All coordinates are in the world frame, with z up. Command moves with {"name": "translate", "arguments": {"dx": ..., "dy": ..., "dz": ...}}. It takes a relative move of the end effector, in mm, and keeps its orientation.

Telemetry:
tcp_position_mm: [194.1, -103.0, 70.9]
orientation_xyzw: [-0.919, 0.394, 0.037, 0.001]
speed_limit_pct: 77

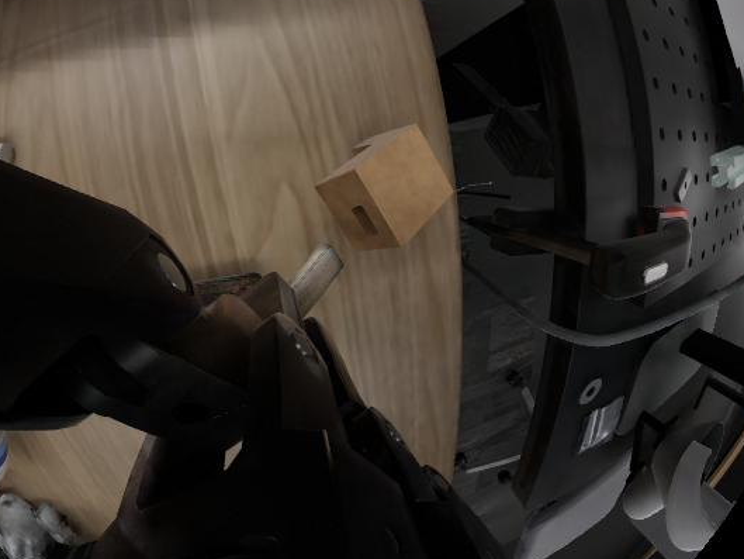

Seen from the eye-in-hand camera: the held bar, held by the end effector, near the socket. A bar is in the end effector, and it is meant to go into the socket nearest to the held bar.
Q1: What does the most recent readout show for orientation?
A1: [-0.919, 0.394, 0.037, 0.001]

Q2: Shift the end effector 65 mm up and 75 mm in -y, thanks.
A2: {"name": "translate", "arguments": {"dx": 0.0, "dy": -75.0, "dz": 65.0}}
